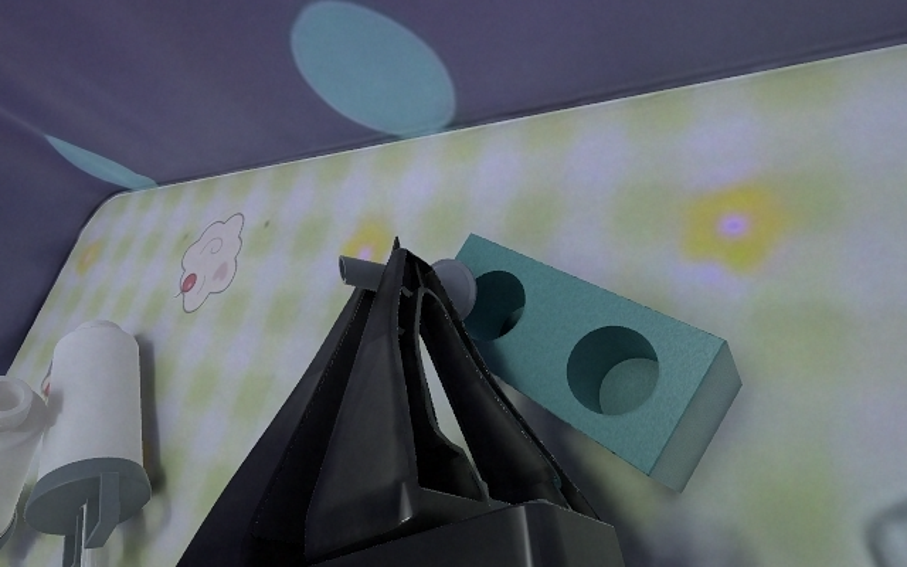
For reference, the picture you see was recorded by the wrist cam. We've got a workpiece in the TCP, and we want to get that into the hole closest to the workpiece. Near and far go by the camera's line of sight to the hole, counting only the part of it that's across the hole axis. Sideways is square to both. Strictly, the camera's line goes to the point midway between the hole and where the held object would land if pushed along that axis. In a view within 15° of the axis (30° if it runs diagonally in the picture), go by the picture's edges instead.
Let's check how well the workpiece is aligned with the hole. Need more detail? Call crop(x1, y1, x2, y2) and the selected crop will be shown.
crop(260, 80, 610, 430)
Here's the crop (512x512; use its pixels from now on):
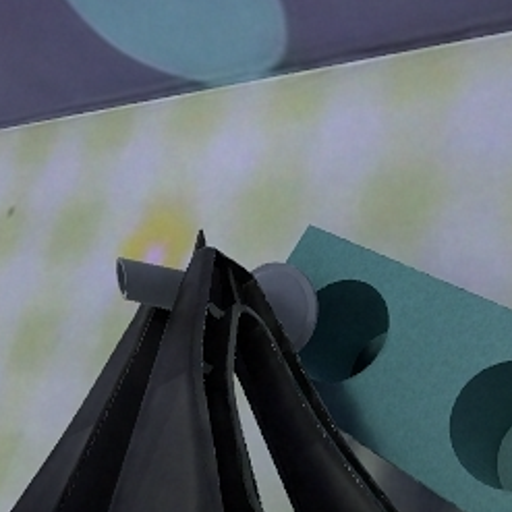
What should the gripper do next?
Swing the workpiece's rear end 12° toward the top of the picture and 11° away from the viewer, pivoting on its leading end. Shift the workpiece 5.1 mm toward the top of the picture and 8.2 mm toward the viewer. Then slide it straight in.
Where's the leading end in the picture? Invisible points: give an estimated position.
(274, 311)
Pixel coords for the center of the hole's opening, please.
(338, 329)
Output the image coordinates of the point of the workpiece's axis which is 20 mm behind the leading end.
(217, 299)
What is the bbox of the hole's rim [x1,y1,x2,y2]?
[290, 279, 389, 382]
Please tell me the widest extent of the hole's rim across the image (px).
111 px
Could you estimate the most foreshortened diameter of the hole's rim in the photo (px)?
89 px
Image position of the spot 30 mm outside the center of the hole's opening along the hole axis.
(261, 267)
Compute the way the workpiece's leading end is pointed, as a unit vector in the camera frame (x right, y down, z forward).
[0.51, 0.13, 0.85]
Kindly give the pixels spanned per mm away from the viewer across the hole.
3.9
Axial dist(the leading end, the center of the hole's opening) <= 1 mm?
No
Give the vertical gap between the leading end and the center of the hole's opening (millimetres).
10.2 mm
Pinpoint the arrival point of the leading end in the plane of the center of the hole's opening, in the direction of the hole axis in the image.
(299, 330)
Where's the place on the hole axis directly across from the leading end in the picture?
(314, 310)
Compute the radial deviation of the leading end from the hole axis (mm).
9.7 mm
